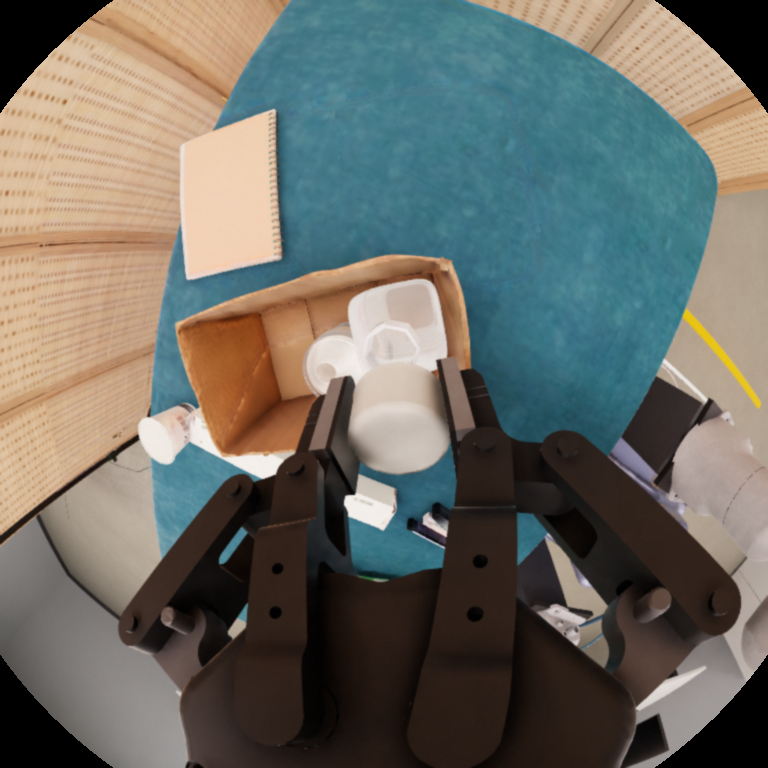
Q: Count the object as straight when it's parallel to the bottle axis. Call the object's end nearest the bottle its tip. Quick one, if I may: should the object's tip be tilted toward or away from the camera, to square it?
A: Away
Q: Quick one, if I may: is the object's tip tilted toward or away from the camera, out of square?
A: Toward
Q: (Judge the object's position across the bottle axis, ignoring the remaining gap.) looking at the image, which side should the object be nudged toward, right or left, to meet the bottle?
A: left
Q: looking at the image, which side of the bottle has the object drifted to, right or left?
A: right
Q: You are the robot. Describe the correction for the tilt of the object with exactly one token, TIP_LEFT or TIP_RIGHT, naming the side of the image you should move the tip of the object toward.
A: TIP_RIGHT
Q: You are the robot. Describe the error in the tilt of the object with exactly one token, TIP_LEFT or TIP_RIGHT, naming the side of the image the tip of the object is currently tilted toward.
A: TIP_LEFT
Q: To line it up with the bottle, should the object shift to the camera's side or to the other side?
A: the camera's side
